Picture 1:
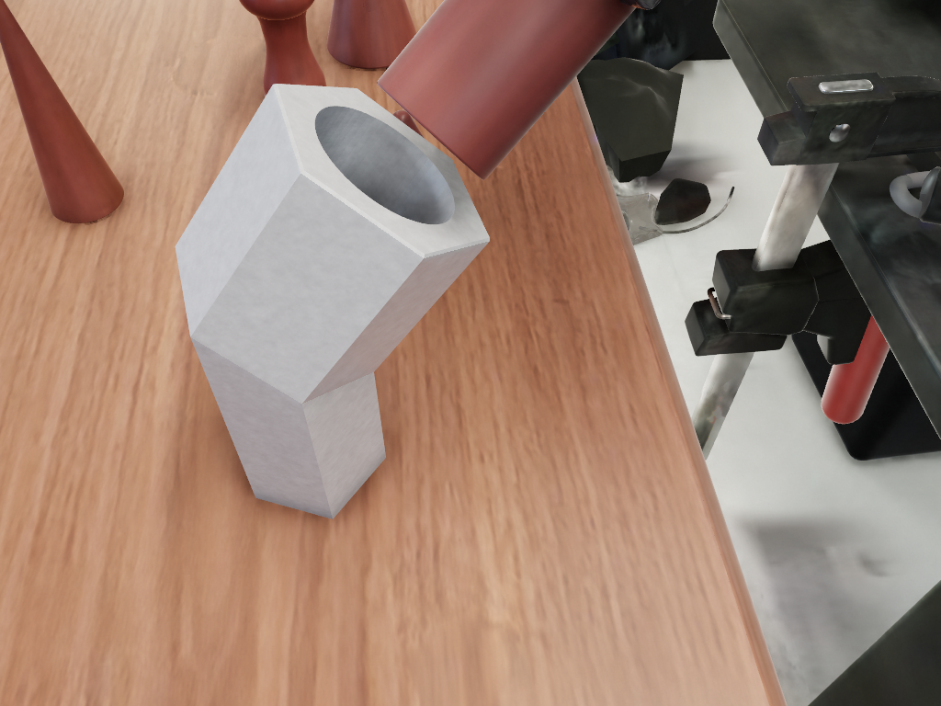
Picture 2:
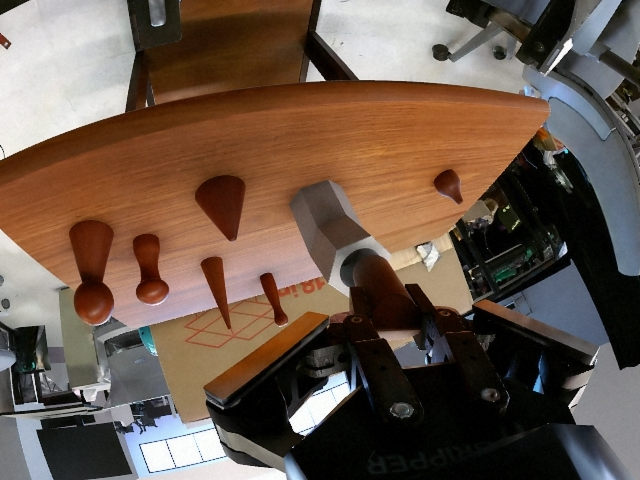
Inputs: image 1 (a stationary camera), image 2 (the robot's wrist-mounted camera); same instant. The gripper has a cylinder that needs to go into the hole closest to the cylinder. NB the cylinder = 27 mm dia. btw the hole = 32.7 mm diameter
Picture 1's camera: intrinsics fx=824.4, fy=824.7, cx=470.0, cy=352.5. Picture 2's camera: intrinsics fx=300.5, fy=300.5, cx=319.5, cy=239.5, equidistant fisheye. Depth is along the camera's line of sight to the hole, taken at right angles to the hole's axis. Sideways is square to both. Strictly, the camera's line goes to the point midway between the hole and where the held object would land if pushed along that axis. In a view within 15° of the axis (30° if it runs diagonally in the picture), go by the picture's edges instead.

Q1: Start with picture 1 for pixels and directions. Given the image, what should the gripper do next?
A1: Tilt the cylinder's rear end 3 degrees to the left and 21 degrees nearer to the camera, pivoting on its leading end. Move the cylinder 3 mm to the left and 2 mm further from the camera. Then push it straight in.
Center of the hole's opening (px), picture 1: (387, 164)
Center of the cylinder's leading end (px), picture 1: (430, 133)
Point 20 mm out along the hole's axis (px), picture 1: (446, 84)
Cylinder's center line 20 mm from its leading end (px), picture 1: (501, 49)
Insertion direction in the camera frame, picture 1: [-0.60, 0.62, 0.51]
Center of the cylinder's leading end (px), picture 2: (372, 273)
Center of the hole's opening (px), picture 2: (360, 268)
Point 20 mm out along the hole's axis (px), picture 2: (373, 283)
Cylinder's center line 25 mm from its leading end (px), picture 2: (378, 287)
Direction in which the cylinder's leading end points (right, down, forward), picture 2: [0.01, -0.25, 0.97]
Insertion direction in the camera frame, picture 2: [-0.31, -0.39, 0.87]
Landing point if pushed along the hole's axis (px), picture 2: (365, 265)
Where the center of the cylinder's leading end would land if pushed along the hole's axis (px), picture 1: (397, 177)
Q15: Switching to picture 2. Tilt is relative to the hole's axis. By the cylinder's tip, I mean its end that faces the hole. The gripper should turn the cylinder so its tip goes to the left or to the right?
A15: So the tip goes to the left.
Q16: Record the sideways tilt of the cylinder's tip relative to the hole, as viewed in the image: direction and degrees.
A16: Right, 8°
